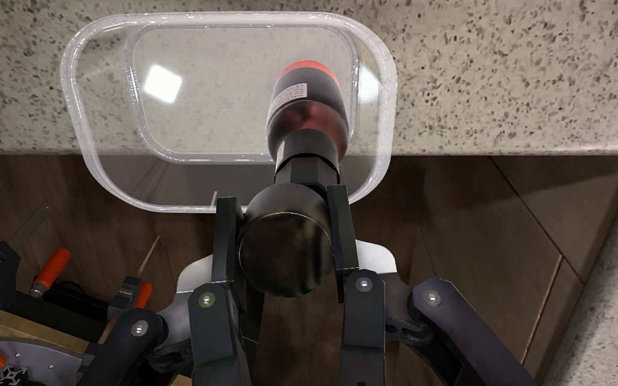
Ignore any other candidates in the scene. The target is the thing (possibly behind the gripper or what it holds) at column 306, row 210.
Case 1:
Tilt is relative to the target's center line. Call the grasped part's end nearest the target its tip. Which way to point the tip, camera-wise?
Toward the camera.
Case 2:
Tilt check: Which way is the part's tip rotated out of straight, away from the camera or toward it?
The tip is rotated 10.0° away from the camera.
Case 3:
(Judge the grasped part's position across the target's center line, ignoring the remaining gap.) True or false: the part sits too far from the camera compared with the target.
False
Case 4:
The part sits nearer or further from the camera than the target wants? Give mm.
Nearer, 1.7 mm.
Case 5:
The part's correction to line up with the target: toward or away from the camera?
Away
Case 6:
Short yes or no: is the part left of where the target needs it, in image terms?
Yes
